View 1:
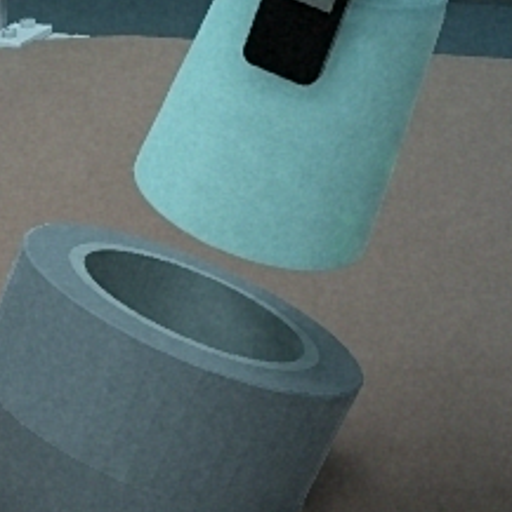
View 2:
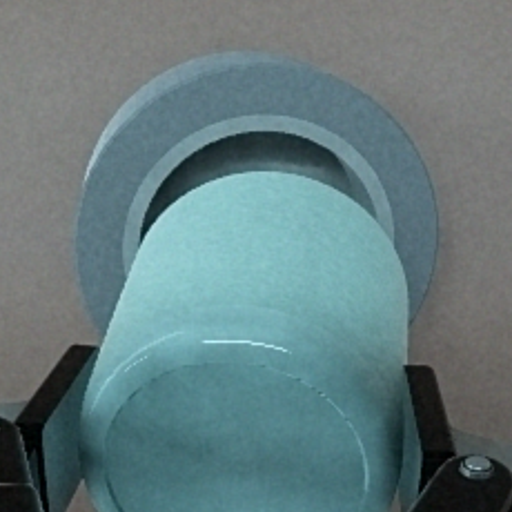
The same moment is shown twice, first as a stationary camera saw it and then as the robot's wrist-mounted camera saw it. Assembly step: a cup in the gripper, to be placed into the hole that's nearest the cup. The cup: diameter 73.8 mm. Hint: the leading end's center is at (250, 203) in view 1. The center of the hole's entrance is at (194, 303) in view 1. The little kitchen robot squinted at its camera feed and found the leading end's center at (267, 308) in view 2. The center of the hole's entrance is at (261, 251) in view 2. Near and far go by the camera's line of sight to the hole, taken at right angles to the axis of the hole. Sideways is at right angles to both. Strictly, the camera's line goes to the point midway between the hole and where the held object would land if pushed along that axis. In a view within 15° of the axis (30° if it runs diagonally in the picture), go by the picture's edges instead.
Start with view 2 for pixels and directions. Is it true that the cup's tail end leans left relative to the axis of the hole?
Yes

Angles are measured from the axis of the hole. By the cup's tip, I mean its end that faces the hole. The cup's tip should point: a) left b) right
a

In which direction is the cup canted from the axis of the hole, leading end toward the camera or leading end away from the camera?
Away

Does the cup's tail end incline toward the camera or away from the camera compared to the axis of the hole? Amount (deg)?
Toward, 5°

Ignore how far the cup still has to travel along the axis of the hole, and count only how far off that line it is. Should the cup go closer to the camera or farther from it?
Closer

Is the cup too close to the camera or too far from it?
Too far

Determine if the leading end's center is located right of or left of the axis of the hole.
Left

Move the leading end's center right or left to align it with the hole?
Right
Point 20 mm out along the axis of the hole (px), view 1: (220, 246)
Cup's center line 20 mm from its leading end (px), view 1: (274, 145)
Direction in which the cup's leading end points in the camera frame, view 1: [-0.24, 0.78, 0.57]
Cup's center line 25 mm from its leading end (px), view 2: (259, 347)
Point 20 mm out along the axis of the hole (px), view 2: (271, 273)
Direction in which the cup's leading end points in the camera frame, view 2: [0.01, -0.17, 0.99]
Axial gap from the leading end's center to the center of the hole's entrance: 37 mm
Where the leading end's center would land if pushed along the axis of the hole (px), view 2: (249, 261)
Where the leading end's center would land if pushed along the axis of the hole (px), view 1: (200, 310)
